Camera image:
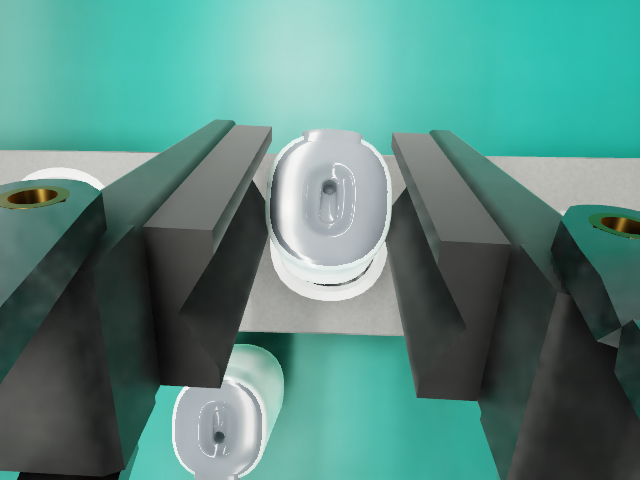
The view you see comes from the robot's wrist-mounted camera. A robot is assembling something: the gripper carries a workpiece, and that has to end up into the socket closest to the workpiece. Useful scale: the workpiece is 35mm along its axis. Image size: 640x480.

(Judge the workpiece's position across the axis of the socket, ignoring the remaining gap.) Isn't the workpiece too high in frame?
Yes
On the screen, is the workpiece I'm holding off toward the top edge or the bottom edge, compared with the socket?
top
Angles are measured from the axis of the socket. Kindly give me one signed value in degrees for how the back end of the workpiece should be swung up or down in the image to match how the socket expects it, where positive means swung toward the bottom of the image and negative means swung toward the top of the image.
+10°
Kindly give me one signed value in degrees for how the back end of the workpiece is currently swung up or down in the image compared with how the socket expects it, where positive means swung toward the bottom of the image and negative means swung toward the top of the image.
-10°
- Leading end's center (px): [327, 228]
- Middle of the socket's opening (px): [329, 236]
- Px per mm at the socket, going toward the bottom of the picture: 3.5
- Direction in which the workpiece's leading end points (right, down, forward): [0.00, 0.15, 0.99]
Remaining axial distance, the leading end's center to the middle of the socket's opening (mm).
Can't tell exactly when looking along the axis: roughly 0 to 15 mm. A look from the side would help.
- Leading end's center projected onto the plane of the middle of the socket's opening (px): [327, 228]
